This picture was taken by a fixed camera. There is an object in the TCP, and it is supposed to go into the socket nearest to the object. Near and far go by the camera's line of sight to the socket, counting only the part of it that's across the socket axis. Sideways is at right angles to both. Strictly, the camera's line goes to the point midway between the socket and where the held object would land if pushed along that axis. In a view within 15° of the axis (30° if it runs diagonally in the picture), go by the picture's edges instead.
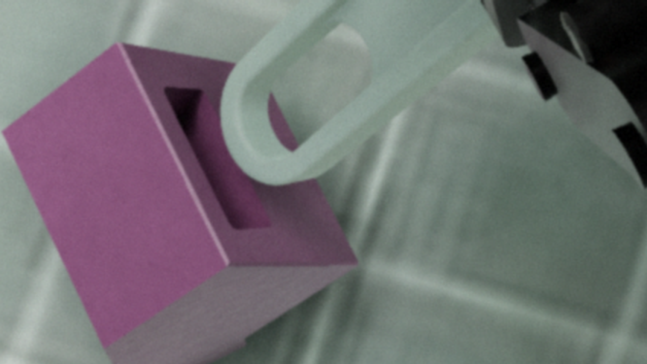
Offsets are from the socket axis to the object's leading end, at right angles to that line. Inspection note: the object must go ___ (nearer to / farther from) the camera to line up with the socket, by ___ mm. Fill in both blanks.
Nearer to, 3.6 mm
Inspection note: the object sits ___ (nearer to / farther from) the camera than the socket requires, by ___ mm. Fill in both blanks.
Farther from, 3.6 mm
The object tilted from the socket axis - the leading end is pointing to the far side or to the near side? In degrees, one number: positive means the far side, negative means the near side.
11.2
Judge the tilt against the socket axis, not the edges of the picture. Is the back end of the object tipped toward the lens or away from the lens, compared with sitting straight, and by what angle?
Toward the lens, 11.2°
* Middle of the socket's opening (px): x=217, y=157
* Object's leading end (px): x=242, y=149
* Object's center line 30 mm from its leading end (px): x=374, y=35
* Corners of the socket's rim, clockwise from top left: x=159, y=83, x=204, y=90, x=274, y=230, x=232, y=228
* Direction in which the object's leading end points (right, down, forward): [-0.62, 0.48, 0.63]
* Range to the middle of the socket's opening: 27.2 cm
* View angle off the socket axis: 65.1°
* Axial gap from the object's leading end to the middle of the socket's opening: 2.4 mm
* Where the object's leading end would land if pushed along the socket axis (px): x=230, y=158
